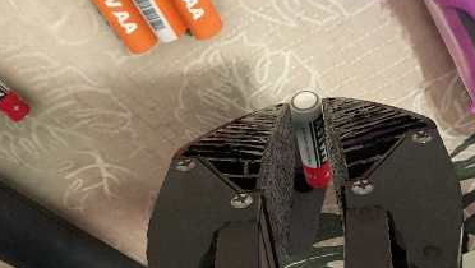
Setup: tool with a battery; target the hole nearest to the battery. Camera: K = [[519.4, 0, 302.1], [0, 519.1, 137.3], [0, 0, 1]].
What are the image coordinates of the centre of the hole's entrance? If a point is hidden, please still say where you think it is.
(303, 179)

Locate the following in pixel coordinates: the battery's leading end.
(319, 178)

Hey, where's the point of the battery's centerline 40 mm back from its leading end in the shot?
(306, 109)

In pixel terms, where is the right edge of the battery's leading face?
(332, 177)

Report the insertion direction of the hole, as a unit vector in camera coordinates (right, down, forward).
[-0.04, 0.20, 0.98]

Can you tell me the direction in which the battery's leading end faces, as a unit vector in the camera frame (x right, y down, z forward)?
[0.13, 0.63, 0.76]

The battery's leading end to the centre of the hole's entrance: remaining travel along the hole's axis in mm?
Can't tell exactly from nearly end-on: about 6 to 30 mm. A side view would settle it.

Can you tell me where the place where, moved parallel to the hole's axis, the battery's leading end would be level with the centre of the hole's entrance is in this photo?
(315, 185)

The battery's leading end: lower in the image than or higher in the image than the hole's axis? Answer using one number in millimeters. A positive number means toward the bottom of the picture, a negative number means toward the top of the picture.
+3

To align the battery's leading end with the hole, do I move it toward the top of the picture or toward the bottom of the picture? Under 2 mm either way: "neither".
Up

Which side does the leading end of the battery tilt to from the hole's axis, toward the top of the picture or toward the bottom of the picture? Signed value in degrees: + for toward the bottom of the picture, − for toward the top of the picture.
+28

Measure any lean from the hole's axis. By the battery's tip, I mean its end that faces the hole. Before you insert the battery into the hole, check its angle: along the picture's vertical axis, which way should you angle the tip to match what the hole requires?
Up

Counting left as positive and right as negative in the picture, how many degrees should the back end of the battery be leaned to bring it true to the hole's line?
-10°

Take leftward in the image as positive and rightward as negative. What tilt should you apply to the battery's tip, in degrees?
10°

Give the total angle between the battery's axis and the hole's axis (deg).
30°
